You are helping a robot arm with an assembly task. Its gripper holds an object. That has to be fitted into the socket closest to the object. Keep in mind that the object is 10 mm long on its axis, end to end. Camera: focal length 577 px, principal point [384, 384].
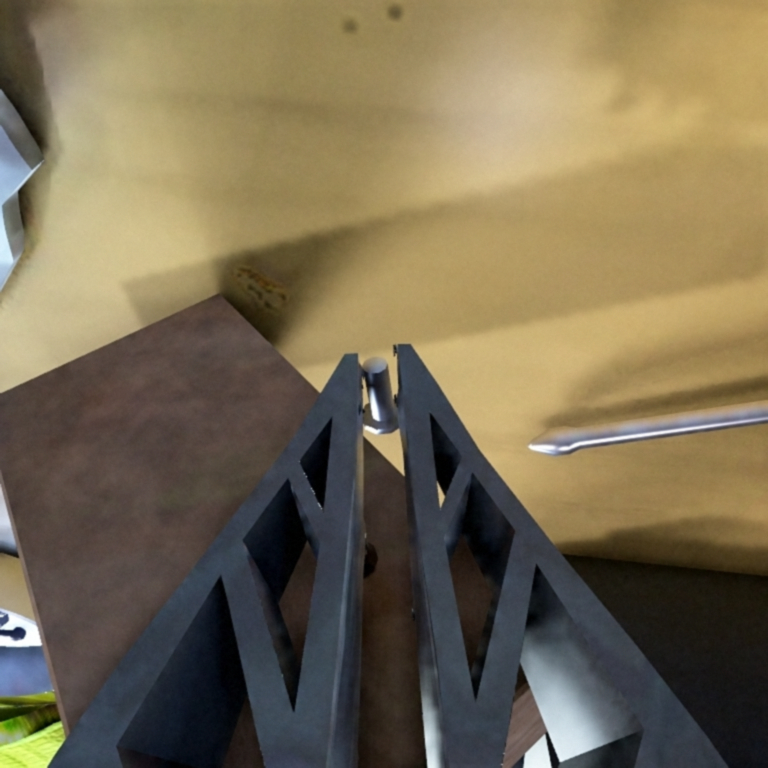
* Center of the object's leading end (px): [384, 423]
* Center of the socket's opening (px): [353, 559]
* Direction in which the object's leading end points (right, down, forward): [0.11, 0.72, 0.68]
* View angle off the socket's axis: 32°
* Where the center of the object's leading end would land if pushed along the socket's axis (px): [398, 500]
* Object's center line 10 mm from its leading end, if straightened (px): [373, 360]
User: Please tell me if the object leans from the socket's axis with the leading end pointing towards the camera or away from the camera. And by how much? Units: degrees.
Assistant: Away, 1°
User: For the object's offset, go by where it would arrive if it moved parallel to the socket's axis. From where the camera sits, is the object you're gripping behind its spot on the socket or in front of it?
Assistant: Behind
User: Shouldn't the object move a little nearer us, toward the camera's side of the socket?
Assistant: Yes
